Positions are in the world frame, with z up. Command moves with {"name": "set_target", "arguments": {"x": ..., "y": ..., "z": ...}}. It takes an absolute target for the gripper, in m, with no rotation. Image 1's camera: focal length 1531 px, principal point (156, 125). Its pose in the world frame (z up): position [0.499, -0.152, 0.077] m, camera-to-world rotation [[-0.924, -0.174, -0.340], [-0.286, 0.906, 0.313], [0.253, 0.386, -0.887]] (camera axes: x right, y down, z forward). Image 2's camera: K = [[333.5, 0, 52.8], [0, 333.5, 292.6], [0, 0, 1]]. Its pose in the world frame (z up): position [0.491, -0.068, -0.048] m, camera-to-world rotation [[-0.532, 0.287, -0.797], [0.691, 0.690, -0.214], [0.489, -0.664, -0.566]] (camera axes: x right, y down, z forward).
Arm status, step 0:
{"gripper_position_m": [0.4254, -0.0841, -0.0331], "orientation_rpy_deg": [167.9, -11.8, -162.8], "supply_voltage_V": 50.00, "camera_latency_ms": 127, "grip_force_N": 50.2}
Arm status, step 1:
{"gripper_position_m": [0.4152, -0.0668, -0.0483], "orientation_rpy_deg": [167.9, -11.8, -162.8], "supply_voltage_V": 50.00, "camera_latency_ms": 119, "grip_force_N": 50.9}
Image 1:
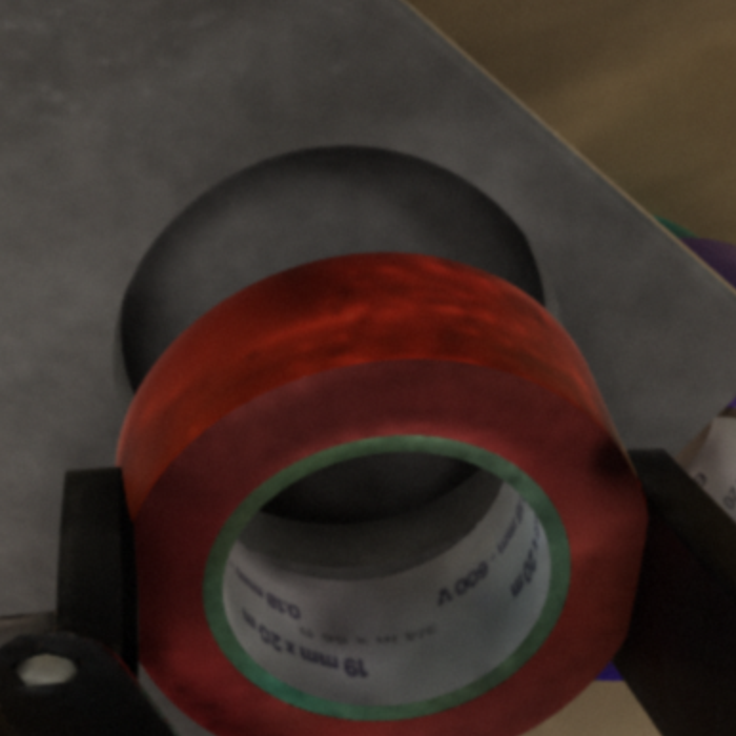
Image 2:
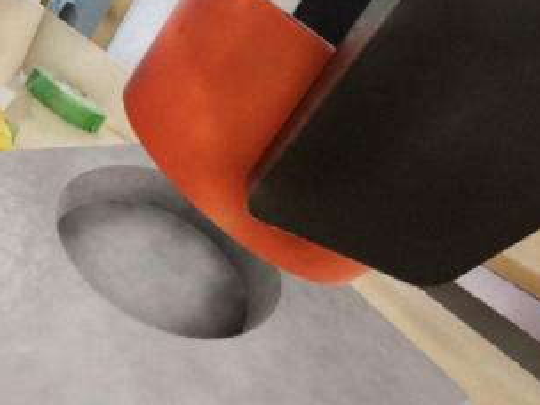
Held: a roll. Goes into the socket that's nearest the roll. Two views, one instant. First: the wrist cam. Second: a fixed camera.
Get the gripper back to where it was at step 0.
{"name": "set_target", "arguments": {"x": 0.4254, "y": -0.0841, "z": -0.0331}}
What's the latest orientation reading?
[167.9, -11.8, -162.8]
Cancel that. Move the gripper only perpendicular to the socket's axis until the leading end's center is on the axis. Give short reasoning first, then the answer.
Now at [0.4152, -0.0668, -0.0483]
Move by [0.0025, -0.0040, -0.0014]
x: 0.4152 + 0.0025 = 0.4177
y: -0.0668 - 0.0040 = -0.0708
z: -0.0483 - 0.0014 = -0.0497
So: {"name": "set_target", "arguments": {"x": 0.4177, "y": -0.0708, "z": -0.0497}}
